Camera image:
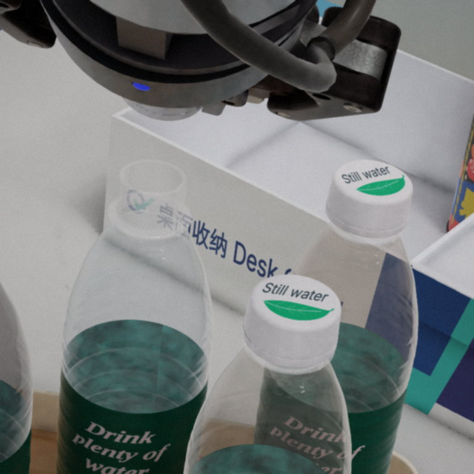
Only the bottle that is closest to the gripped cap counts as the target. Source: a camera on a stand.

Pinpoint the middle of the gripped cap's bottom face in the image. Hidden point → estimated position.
[162, 89]

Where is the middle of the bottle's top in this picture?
[153, 176]

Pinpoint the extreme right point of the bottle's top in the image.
[187, 179]

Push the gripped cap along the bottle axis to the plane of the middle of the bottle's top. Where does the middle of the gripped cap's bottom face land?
[154, 170]

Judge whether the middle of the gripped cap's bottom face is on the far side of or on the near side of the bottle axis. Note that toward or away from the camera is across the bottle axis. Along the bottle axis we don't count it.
Far side

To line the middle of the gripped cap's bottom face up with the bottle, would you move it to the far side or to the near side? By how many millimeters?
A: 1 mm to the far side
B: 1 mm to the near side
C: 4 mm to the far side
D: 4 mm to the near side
D

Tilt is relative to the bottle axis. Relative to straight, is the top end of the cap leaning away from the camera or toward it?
It leans 15 degrees toward the camera.

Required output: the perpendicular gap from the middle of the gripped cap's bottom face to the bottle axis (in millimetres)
4 mm
